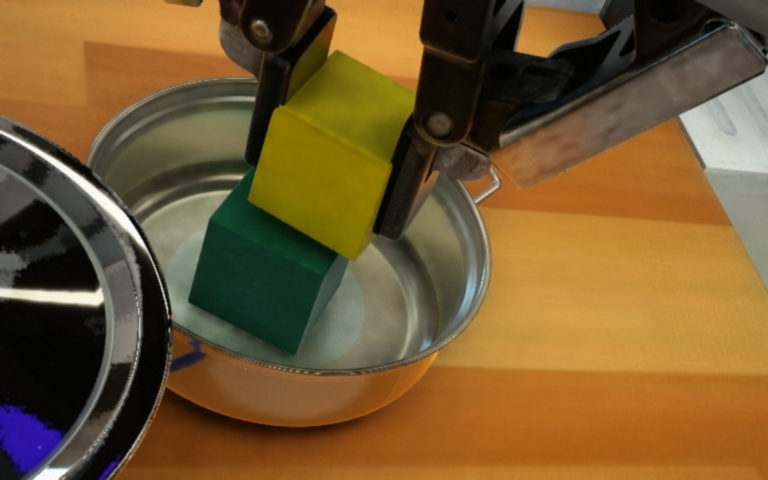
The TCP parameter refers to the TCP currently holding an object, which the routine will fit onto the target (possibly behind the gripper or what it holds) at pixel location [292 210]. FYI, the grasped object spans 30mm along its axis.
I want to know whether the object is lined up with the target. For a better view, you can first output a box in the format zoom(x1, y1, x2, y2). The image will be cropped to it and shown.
zoom(130, 0, 500, 370)
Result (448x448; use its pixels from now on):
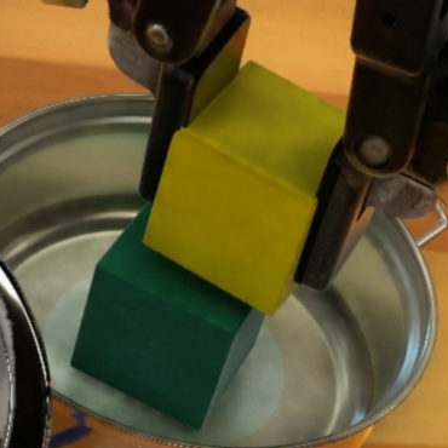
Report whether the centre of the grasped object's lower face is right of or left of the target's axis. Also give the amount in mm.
Right, 7.4 mm
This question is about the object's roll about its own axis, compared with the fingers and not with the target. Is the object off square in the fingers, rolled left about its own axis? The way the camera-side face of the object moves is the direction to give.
Yes
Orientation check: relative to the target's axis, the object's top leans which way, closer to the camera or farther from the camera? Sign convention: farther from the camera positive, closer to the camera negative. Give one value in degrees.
0
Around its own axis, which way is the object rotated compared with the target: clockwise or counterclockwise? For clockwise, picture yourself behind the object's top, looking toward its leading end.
Clockwise
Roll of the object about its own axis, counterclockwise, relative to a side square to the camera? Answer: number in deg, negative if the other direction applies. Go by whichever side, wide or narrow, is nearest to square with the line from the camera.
-16
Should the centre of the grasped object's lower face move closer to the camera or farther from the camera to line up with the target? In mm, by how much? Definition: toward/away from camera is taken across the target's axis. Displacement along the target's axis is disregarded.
Closer, 3.5 mm
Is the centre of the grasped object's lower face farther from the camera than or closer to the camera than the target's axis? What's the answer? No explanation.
Farther
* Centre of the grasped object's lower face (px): (241, 243)
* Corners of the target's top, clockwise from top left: (160, 182), (292, 247), (236, 334), (94, 264)
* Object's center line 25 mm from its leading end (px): (275, 145)
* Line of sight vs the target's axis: 48 degrees
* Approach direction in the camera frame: [-0.28, 0.69, 0.66]
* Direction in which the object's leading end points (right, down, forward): [-0.28, 0.70, 0.66]
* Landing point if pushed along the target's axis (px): (236, 256)
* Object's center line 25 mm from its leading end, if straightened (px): (275, 146)
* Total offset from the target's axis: 8.2 mm
